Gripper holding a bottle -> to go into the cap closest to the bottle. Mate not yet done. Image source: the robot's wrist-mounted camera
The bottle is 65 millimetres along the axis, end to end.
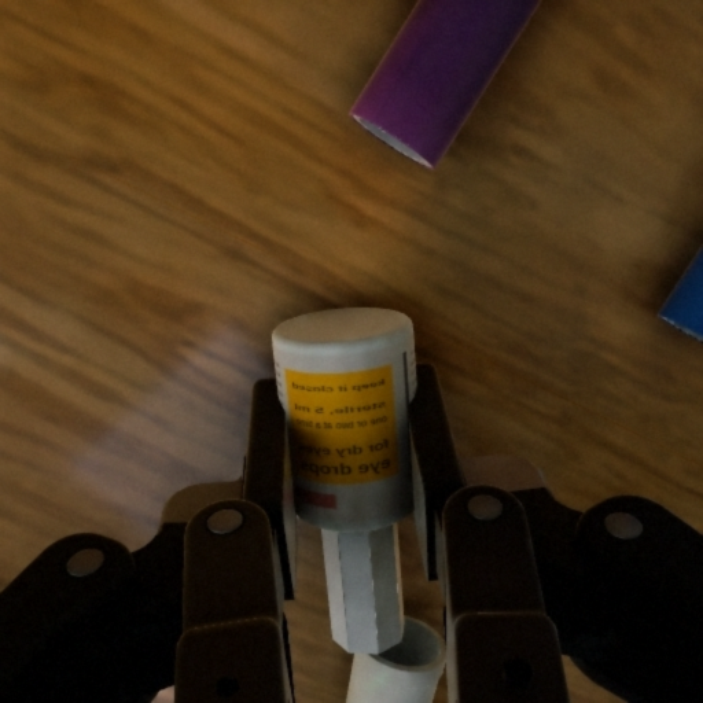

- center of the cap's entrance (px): [402, 640]
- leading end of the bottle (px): [368, 631]
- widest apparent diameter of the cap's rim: 79 px
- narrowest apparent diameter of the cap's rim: 46 px
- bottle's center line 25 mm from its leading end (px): [359, 521]
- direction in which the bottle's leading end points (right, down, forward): [0.08, 0.95, 0.29]
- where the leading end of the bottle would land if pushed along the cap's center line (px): [364, 649]
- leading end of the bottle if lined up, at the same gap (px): [406, 622]
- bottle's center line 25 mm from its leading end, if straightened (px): [393, 521]
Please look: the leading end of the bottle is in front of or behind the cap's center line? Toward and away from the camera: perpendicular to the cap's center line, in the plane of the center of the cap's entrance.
in front
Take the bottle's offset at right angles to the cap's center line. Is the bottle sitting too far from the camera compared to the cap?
No
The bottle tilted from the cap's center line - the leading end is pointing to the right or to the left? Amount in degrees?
right, 15°
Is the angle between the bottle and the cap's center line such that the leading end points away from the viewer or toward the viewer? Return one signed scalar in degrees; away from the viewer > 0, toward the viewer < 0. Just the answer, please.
+4
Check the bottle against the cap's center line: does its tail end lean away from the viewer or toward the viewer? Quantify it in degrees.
toward, 4°
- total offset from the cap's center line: 9.7 mm
